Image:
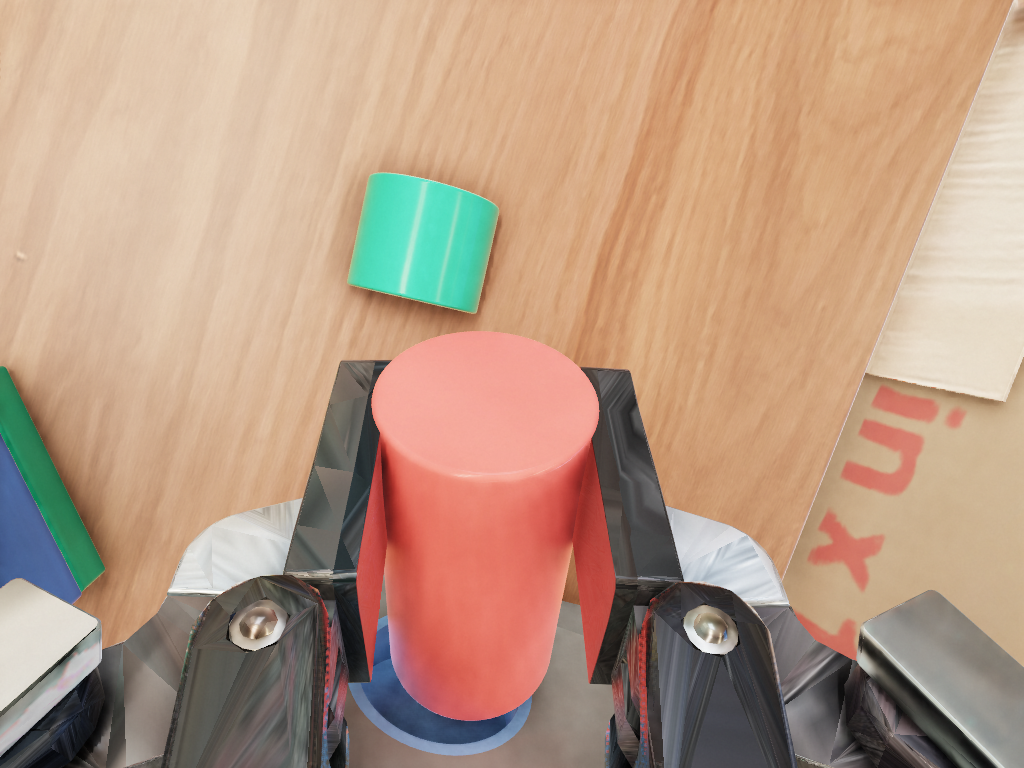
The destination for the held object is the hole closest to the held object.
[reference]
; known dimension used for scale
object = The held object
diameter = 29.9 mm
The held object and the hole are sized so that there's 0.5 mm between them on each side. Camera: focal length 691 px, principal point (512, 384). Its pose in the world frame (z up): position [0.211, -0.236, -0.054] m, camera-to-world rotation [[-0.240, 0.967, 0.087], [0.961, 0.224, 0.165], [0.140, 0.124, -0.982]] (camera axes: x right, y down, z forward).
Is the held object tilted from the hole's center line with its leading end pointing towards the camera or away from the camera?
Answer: away

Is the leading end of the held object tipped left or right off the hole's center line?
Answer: right

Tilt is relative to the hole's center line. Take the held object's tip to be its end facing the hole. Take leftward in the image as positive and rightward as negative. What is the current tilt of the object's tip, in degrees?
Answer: -8°

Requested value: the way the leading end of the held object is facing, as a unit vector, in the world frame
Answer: [0.82, 0.21, -0.54]

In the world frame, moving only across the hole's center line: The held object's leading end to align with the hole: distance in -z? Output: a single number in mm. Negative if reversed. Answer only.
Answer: -1.3

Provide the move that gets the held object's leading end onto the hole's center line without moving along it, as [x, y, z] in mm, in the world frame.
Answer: [0.3, -4.0, 1.3]

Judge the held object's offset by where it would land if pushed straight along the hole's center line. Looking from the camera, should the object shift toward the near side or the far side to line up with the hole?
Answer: Near side

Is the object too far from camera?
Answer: Yes

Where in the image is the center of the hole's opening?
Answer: (441, 673)

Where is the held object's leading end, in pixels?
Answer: (471, 641)

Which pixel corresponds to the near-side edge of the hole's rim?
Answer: (420, 738)

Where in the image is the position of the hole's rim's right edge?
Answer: (520, 699)

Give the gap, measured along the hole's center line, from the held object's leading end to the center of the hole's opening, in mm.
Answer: 7.2 mm

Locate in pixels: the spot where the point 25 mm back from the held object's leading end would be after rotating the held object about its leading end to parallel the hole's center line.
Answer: (506, 530)

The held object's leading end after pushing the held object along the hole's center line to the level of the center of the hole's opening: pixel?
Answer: (462, 671)

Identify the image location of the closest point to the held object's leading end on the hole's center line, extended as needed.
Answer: (450, 643)

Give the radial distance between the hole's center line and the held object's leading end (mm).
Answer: 4.2 mm
